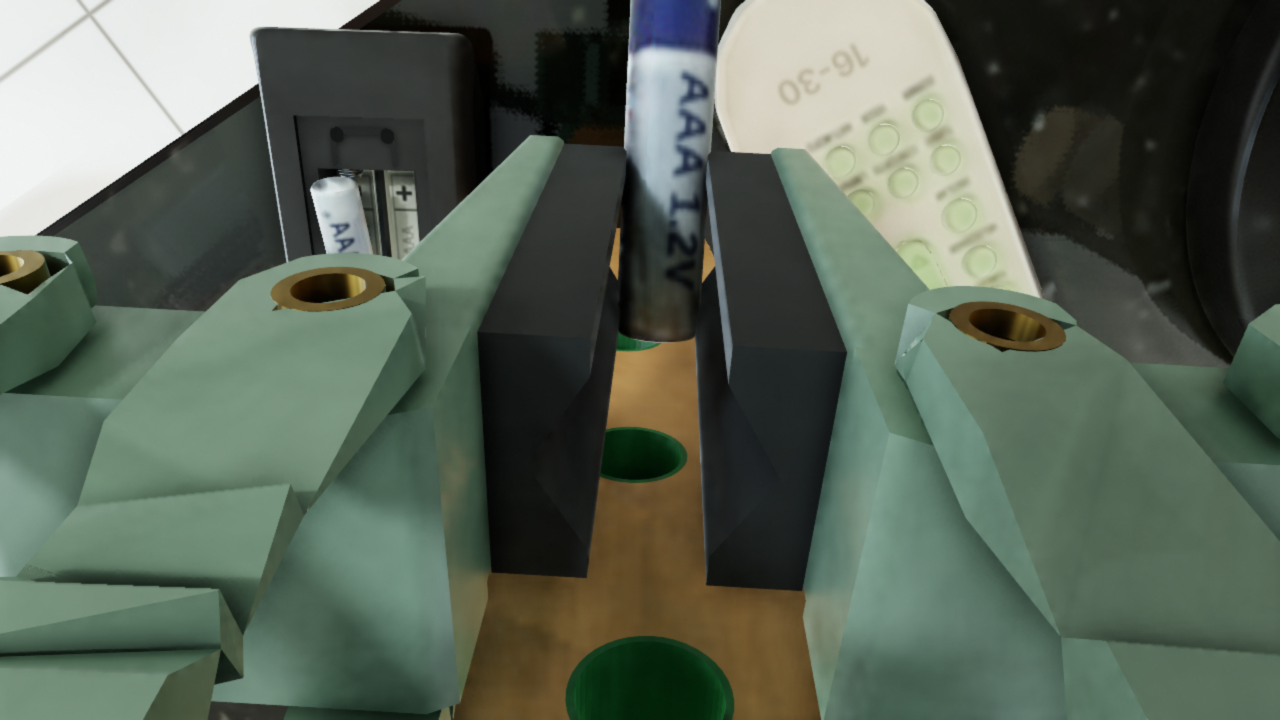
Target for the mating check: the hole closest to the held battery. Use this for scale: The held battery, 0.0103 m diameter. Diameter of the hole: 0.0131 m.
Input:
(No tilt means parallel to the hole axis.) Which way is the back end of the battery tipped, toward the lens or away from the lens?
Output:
Away from the lens
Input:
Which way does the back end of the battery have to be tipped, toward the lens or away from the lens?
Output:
Toward the lens
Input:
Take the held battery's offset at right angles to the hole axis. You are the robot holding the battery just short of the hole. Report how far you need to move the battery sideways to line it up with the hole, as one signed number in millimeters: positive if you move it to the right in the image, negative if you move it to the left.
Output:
-2.4 mm
